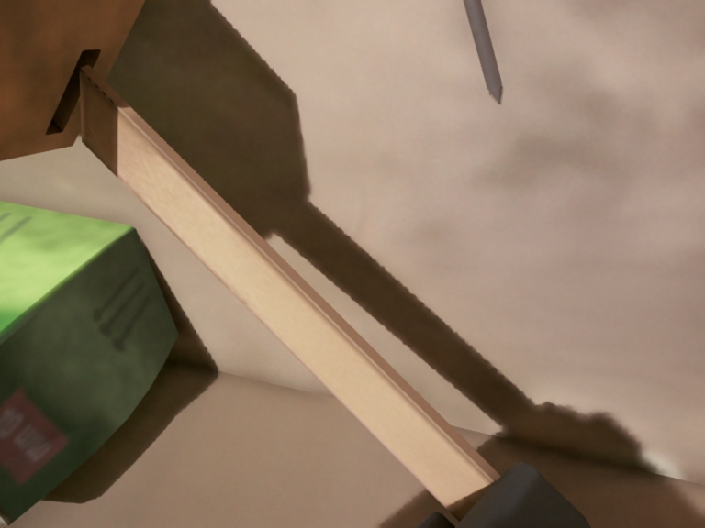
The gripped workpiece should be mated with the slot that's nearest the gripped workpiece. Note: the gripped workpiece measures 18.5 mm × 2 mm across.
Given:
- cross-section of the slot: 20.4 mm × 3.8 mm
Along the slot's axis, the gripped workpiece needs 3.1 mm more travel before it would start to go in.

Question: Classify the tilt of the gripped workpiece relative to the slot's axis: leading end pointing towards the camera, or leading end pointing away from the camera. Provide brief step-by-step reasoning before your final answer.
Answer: If it were straight, the gripped workpiece would be seen about 61° from end-on
It's seen about 58° from end-on
Its back end leans 61 - 58 = 3° towards the camera, so its leading end points away from the camera
=> Away
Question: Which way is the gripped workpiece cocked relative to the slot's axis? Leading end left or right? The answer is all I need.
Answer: Left
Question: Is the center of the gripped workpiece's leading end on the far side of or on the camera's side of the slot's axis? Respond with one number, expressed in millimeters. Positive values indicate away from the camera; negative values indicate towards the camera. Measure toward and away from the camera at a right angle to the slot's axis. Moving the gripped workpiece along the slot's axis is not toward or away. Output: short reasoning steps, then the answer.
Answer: Leading end at (84, 106), slot at (72, 94)
Gap along the axis ≈ 3.1 mm
Pushed straight in, it lands at (73, 92)
Its miss has a component of 0.6 px towards the camera
Scale that way ≈ 3.3 px/mm
Offset = 0.6 / 3.3 = 0.2 mm
=> -0.2
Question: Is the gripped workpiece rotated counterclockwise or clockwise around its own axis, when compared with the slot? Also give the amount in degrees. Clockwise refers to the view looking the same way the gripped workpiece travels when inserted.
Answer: Counterclockwise, 20°
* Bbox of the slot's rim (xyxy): [44, 49, 102, 135]
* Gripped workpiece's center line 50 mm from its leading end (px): (285, 306)
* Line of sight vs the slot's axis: 60°
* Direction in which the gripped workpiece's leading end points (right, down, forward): [-0.71, -0.70, 0.04]
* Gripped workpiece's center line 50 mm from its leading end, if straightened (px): (272, 319)
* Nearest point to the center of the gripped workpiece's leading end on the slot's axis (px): (83, 107)
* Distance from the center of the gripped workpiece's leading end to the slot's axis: 0.4 mm
